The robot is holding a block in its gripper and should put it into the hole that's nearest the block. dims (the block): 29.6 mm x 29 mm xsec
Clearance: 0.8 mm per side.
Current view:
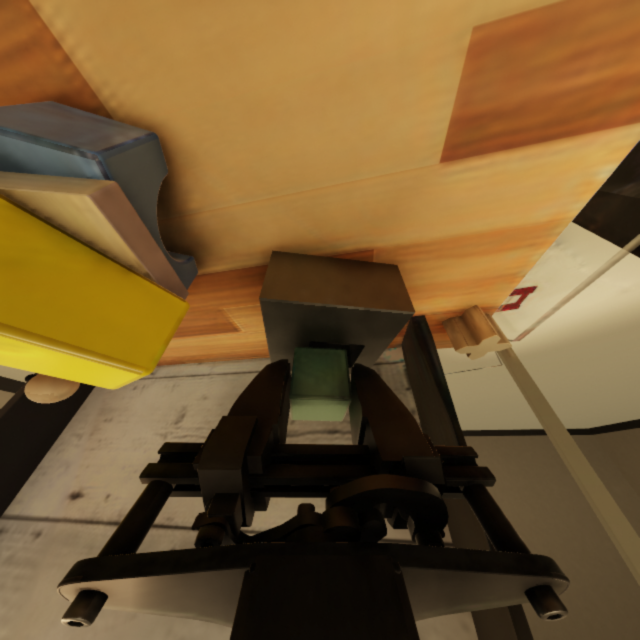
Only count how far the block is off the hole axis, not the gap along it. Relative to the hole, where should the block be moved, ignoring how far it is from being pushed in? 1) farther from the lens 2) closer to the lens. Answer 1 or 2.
2

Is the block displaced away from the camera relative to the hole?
Yes

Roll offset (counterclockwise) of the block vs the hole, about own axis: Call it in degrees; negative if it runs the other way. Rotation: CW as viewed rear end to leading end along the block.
3

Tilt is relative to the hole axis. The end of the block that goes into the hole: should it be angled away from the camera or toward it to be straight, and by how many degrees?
Toward the camera, 9°

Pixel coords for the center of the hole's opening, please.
(332, 356)

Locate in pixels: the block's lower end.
(319, 361)

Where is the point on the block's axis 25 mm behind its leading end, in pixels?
(318, 401)

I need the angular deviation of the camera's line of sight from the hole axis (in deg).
63 degrees

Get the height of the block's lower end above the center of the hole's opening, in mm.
2.2 mm

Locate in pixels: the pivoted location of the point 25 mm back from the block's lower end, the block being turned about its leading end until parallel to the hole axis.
(318, 404)

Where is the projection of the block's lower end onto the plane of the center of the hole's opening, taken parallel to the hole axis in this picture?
(319, 358)
